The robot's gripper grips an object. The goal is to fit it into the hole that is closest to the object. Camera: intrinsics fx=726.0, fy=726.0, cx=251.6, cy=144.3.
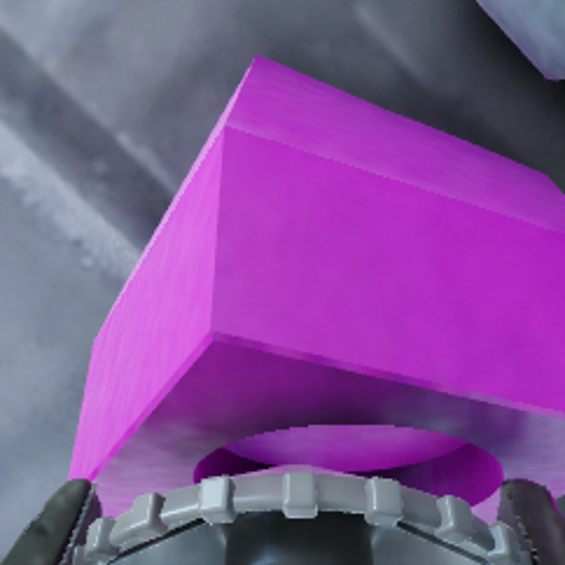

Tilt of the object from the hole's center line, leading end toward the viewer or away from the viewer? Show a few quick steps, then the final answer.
If it were straight, the object would be seen about 72° from end-on
It's seen about 64° from end-on
Its back end leans 72 - 64 = 8° toward the viewer, so its leading end points away from the viewer
Answer: away
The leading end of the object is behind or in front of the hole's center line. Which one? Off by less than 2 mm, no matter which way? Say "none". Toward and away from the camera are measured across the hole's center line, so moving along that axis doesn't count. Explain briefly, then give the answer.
Leading end at [297, 485], hole at [345, 484]
Gap along the axis ≈ 3.1 mm
Pushed straight in, it lands at [296, 460]
Its miss has a component of 23.7 px toward the viewer
Scale that way ≈ 2.49 px/mm
Offset = 23.7 / 2.49 = 9.5 mm
Answer: in front
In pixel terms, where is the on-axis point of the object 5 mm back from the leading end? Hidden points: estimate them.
[298, 524]
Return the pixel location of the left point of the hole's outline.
[194, 484]
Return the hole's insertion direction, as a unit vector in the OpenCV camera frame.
[0.02, -0.74, 0.68]
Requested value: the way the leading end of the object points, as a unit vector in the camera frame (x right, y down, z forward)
[0.03, -0.63, 0.78]
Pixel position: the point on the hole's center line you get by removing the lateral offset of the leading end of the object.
[346, 507]
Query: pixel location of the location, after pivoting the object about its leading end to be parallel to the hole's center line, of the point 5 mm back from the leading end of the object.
[298, 526]
